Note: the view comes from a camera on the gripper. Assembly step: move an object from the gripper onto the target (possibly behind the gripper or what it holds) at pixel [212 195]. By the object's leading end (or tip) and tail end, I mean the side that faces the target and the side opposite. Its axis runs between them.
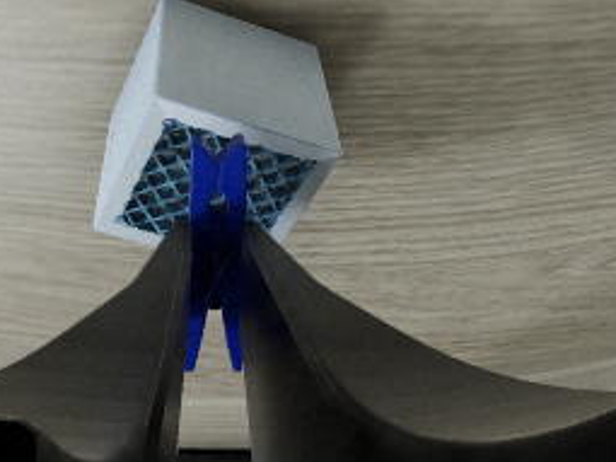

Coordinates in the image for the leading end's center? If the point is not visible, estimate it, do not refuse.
(213, 249)
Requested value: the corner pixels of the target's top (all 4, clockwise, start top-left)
(152, 92), (346, 151), (260, 274), (89, 229)
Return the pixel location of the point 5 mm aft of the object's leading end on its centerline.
(214, 260)
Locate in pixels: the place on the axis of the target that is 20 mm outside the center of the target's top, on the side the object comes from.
(213, 271)
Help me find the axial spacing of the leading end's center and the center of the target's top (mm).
15 mm
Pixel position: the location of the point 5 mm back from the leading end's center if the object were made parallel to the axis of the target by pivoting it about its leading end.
(213, 269)
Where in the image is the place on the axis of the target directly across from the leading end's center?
(213, 250)
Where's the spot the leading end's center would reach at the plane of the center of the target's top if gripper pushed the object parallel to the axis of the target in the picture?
(212, 194)
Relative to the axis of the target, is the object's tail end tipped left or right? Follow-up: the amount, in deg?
right, 1 degree
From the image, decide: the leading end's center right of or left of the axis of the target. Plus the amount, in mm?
0 mm
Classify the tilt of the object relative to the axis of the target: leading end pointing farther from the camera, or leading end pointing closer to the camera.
farther
